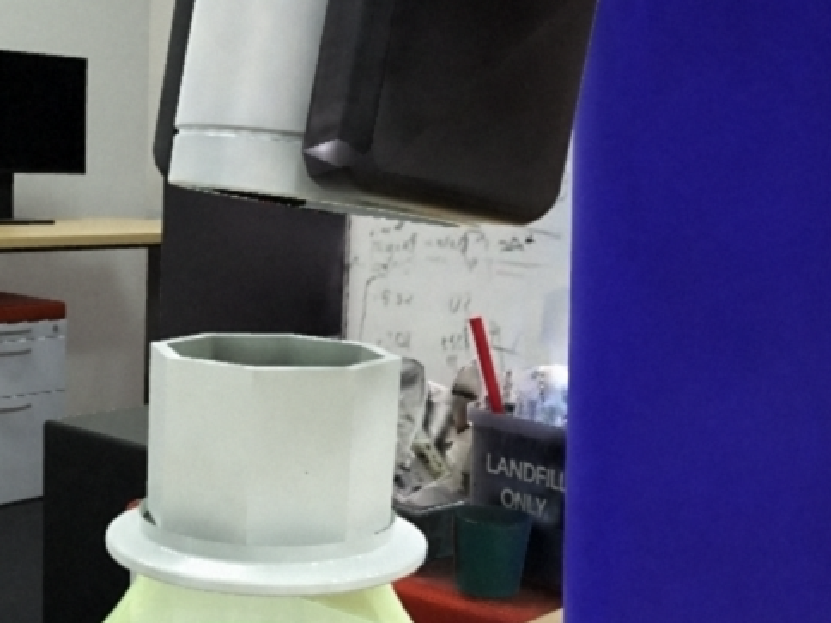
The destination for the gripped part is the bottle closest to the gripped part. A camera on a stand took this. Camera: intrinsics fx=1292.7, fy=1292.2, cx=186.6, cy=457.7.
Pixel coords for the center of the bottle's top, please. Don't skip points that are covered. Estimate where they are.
(274, 350)
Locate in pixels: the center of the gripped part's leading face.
(322, 207)
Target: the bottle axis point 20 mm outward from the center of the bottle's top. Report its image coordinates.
(283, 140)
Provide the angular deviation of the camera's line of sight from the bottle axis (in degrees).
82°
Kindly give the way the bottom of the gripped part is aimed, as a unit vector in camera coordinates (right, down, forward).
[-0.15, 0.97, 0.17]
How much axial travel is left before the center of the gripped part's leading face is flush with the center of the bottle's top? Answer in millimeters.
13.9 mm
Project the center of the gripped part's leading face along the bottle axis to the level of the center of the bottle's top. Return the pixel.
(315, 353)
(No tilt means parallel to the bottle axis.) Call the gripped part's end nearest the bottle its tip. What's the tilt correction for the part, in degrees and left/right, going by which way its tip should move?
7° right
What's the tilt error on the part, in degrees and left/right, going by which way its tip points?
7° left
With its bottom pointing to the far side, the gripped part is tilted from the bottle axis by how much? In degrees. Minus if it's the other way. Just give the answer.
-4
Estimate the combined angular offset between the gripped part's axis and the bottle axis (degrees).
8°
